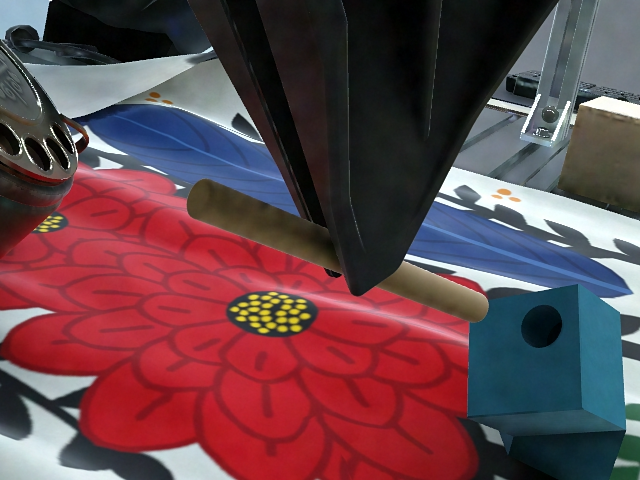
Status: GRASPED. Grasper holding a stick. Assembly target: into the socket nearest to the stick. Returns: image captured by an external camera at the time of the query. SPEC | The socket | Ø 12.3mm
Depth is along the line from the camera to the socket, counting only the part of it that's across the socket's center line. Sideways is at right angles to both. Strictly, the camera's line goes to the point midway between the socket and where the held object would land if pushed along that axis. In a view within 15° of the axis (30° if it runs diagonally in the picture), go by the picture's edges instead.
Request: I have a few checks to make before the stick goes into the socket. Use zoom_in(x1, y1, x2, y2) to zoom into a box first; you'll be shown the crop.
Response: zoom_in(360, 170, 610, 420)
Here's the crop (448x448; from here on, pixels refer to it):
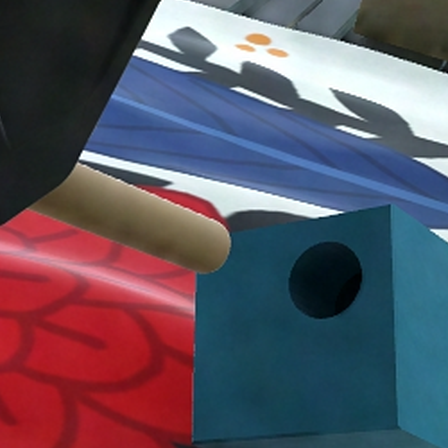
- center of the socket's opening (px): (324, 279)
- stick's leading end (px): (209, 247)
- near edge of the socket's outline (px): (356, 297)
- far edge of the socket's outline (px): (294, 262)
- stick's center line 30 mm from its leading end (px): (75, 194)
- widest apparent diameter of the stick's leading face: 55 px
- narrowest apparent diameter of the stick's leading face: 45 px
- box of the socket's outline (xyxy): [288, 241, 362, 319]
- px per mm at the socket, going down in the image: 6.5
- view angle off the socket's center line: 33 degrees
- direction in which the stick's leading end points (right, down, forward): [0.69, 0.28, 0.66]
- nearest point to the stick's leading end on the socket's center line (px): (225, 221)
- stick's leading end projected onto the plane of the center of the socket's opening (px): (309, 304)
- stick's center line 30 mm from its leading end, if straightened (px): (82, 176)
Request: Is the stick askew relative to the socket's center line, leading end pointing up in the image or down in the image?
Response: up
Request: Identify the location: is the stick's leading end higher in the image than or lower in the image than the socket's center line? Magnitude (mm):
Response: lower, 4.4 mm
